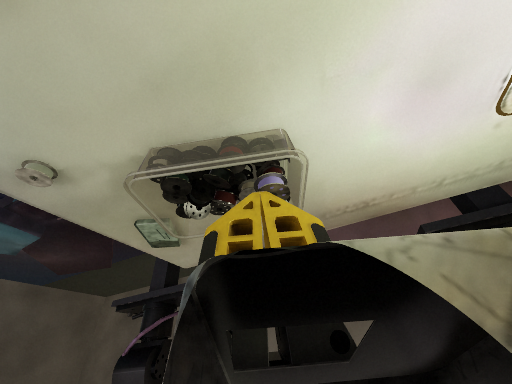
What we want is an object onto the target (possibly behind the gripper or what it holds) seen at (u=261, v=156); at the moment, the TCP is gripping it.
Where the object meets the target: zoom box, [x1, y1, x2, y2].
[230, 110, 330, 210]
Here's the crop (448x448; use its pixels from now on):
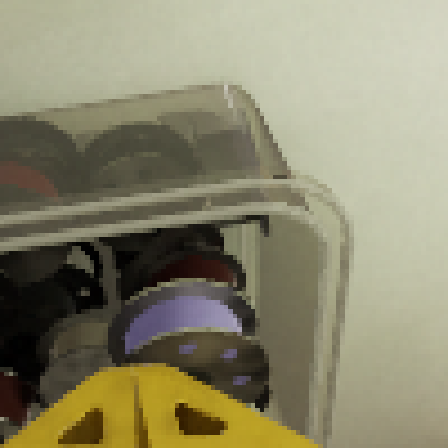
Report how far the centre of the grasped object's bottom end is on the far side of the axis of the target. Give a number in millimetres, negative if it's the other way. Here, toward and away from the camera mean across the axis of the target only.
-7
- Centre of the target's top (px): [142, 206]
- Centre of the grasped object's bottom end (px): [181, 333]
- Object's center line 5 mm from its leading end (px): [186, 361]
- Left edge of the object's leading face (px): [106, 346]
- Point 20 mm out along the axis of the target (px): [156, 294]
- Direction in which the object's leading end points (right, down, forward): [-0.10, -0.77, 0.63]
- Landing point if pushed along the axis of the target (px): [152, 173]
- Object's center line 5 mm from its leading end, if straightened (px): [186, 361]
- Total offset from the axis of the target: 7 mm
